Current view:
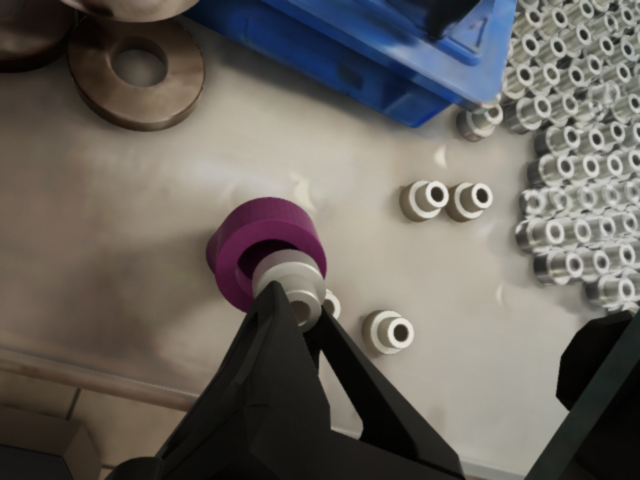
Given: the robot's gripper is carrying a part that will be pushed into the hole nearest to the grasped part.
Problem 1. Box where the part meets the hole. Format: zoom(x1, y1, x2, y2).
zoom(220, 170, 400, 350)
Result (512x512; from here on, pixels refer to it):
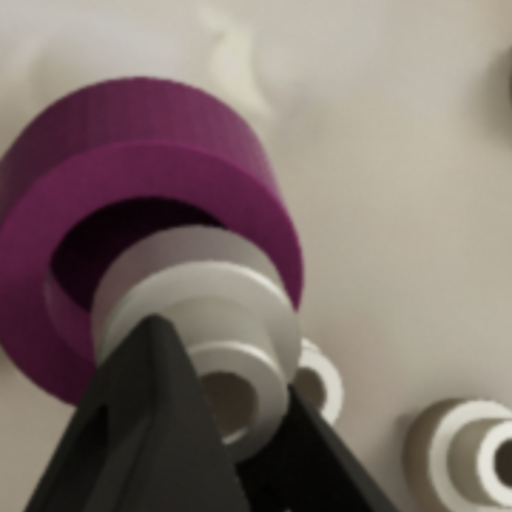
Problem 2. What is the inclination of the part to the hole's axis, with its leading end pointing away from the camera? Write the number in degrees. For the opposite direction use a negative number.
1
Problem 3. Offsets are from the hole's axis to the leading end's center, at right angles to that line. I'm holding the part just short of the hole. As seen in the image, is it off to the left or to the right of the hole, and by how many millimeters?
To the right, 5.8 mm
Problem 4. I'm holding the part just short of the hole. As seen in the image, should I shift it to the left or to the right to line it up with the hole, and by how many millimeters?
To the left, 5.8 mm
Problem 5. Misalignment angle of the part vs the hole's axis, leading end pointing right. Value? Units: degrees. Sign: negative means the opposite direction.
-3
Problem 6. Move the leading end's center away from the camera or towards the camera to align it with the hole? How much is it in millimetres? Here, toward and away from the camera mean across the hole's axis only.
Away, 0.5 mm
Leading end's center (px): (189, 314)
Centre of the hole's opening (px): (147, 288)
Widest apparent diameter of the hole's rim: 204 px
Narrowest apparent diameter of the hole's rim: 176 px
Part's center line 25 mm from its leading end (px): (214, 405)
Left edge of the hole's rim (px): (45, 303)
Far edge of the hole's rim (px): (160, 373)
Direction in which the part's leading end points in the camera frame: [-0.20, -0.39, 0.90]
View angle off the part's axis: 30 degrees
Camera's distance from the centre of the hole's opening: 19.4 cm
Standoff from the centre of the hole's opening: 10.7 mm
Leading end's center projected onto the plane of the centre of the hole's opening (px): (183, 280)
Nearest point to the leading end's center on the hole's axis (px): (151, 323)
